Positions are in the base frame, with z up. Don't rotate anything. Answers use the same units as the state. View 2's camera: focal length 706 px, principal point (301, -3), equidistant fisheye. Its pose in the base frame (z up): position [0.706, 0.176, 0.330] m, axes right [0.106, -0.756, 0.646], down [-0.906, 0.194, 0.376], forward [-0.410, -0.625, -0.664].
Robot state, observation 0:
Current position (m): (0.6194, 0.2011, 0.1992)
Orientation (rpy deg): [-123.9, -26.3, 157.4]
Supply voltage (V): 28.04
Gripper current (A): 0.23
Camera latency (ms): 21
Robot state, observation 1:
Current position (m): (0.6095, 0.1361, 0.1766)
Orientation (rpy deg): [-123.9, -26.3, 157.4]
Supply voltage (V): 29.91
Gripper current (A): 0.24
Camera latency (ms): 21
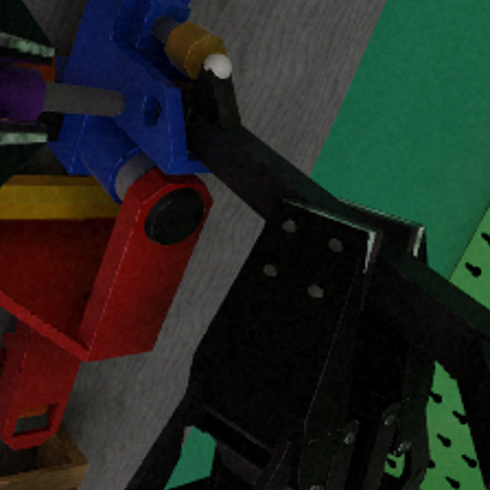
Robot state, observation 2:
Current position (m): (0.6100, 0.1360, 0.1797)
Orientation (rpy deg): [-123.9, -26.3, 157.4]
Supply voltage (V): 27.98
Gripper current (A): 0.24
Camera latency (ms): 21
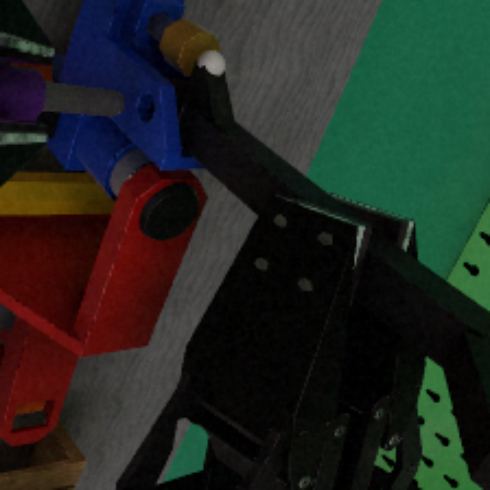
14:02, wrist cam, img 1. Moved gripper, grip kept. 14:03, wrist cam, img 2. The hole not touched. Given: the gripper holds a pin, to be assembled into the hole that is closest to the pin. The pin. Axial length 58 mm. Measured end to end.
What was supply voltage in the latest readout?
27.98 V
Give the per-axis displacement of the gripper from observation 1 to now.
(0.0005, -0.0001, 0.0031)
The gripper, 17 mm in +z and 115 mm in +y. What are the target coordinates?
(0.6100, 0.2510, 0.1967)
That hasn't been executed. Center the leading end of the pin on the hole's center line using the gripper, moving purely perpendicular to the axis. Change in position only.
(0.0028, -0.0009, 0.0066)
